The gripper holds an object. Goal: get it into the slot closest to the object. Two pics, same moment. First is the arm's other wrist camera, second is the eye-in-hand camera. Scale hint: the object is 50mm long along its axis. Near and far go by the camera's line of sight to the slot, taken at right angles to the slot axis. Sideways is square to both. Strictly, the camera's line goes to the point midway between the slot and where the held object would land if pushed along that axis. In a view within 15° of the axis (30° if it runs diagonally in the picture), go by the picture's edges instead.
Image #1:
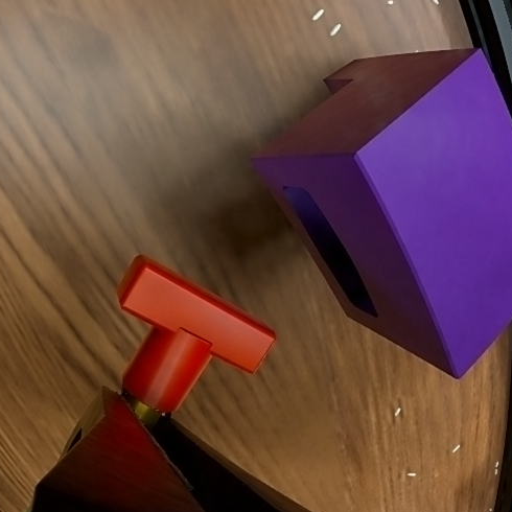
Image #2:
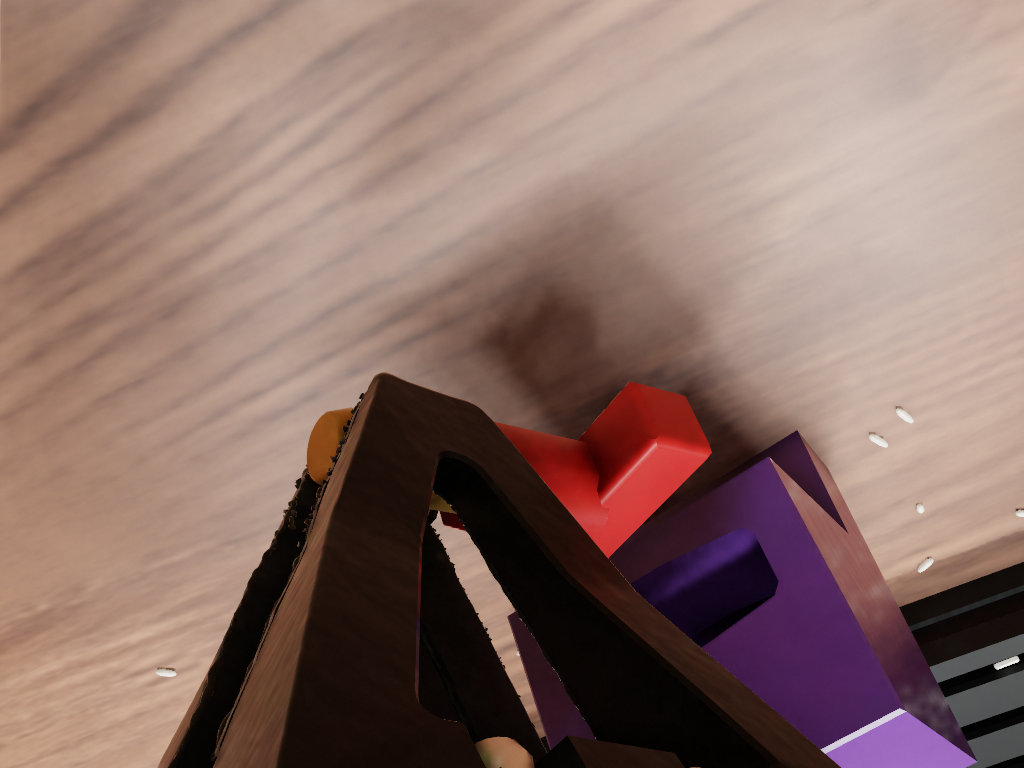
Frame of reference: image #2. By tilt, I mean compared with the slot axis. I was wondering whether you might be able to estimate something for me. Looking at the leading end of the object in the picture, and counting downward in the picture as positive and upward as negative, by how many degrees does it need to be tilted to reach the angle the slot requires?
+18°

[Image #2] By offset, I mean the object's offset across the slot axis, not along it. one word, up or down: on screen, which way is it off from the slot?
up

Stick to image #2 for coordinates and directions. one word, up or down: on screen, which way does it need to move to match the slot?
down

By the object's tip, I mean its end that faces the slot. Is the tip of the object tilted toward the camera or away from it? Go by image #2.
toward

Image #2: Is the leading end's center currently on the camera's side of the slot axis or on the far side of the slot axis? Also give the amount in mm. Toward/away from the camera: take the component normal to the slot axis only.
camera's side, 2 mm

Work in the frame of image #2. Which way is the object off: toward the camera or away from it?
Toward the camera, 2 mm.
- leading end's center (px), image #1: [210, 294]
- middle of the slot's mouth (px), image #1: [333, 253]
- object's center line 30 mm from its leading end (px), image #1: [146, 397]
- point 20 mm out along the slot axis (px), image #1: [271, 305]
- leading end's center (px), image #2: [625, 503]
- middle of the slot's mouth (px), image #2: [664, 614]
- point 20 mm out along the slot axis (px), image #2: [607, 580]
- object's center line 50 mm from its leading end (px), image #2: [324, 446]
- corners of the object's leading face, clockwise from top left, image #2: [689, 390], [721, 454], [565, 609], [543, 546]
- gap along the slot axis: 30 mm
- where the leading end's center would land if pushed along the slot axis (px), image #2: [708, 563]
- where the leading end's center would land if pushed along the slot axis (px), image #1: [304, 217]

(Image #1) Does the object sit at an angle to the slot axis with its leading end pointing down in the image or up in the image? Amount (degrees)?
up, 19°

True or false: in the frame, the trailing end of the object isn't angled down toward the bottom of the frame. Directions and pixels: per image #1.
False
